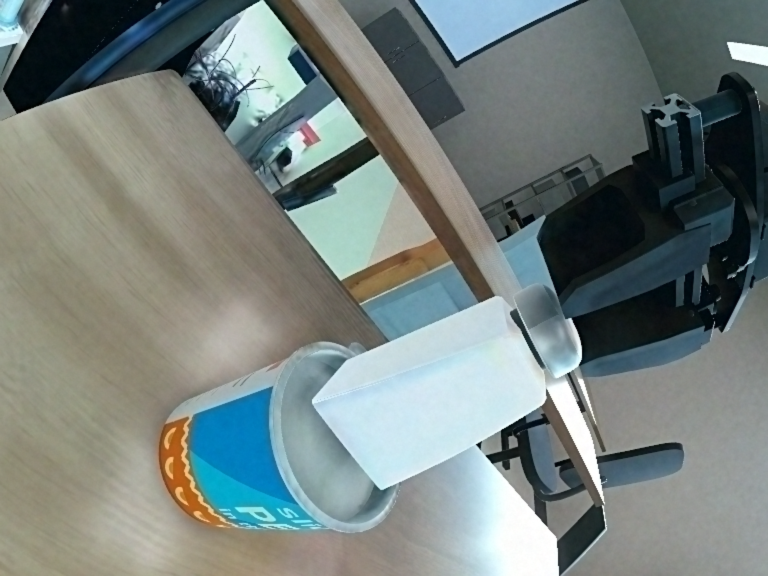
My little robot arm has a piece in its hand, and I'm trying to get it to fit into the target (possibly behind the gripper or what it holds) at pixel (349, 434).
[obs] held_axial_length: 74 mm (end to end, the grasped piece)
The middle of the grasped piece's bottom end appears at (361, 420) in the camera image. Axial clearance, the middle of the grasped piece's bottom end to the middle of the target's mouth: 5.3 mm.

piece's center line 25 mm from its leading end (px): (424, 392)
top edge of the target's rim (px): (326, 349)
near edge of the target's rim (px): (284, 450)
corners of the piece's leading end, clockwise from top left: (345, 355), (400, 433), (380, 492), (308, 402)
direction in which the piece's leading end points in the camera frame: [-0.80, 0.48, 0.34]
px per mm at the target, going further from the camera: 1.8
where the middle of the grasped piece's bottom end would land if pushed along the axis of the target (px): (349, 424)
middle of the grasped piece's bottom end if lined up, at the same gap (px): (361, 431)

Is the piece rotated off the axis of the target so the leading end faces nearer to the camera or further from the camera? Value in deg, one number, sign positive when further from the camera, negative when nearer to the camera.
-3

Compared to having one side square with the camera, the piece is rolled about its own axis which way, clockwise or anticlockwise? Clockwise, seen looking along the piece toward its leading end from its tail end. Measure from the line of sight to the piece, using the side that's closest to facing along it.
anticlockwise

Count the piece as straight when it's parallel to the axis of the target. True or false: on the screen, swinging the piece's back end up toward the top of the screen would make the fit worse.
True

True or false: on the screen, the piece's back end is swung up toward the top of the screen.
True

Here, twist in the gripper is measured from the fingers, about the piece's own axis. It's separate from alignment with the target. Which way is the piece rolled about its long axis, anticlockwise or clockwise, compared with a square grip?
clockwise

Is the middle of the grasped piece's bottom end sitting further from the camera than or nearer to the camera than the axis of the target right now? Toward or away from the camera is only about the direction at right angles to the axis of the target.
further
